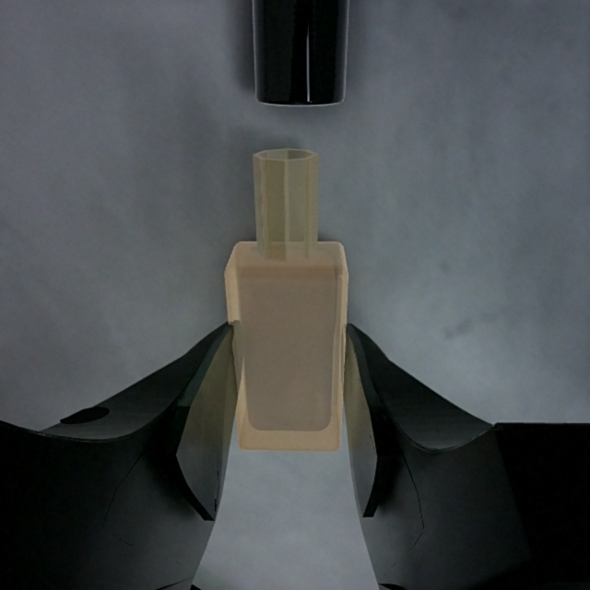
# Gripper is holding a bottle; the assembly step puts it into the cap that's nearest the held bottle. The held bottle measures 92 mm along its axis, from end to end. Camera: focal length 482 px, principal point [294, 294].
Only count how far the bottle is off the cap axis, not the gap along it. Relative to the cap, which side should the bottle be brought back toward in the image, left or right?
Right
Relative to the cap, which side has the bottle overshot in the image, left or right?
Left
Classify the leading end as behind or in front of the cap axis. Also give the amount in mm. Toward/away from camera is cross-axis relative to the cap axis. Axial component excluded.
Can't tell exactly from this view: somewhere between 3 mm in front and 8 mm behind. I'd look again from closer, or from another side.
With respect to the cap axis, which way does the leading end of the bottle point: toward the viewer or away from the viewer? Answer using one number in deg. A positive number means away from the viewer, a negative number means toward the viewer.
0.6
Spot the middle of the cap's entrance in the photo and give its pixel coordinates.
[300, 102]
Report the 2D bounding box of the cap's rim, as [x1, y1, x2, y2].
[262, 98, 337, 106]
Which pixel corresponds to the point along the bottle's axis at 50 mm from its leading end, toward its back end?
[288, 324]
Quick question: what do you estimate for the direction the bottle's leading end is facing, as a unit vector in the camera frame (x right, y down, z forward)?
[-0.01, -0.89, -0.45]
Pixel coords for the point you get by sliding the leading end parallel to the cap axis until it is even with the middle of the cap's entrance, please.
[285, 101]
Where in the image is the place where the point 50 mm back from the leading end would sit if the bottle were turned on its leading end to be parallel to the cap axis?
[286, 323]
